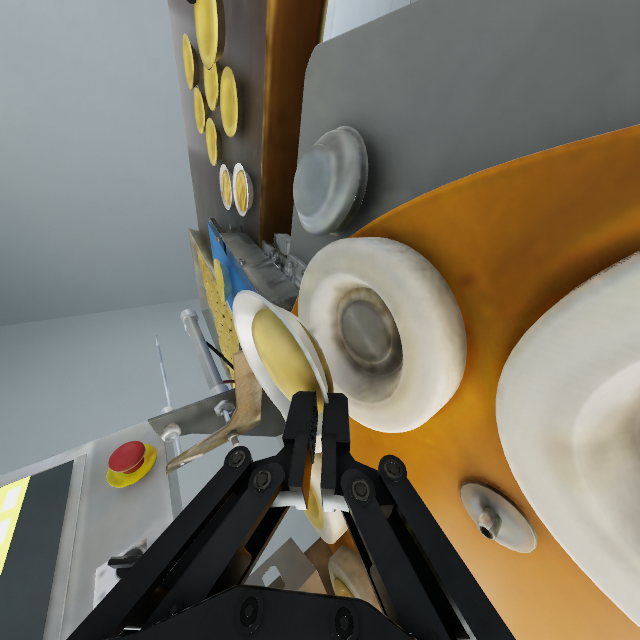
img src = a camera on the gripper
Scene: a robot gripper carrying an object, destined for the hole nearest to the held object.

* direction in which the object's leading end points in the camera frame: [0.72, -0.40, 0.57]
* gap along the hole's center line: 26.5 mm
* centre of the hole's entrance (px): x=346, y=340
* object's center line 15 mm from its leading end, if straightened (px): x=269, y=360
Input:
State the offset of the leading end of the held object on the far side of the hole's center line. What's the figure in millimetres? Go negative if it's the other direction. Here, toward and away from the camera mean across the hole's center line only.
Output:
8.1
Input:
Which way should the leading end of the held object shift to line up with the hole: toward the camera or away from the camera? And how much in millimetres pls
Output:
toward, 8.1 mm
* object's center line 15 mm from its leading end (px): x=271, y=366
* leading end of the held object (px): x=296, y=351
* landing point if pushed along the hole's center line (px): x=336, y=338
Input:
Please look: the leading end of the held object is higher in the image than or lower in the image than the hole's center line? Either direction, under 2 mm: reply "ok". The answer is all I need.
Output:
higher
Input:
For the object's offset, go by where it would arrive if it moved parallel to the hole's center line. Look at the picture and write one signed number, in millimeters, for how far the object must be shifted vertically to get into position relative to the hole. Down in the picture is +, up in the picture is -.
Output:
+2.9 mm
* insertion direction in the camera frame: [0.81, -0.21, 0.54]
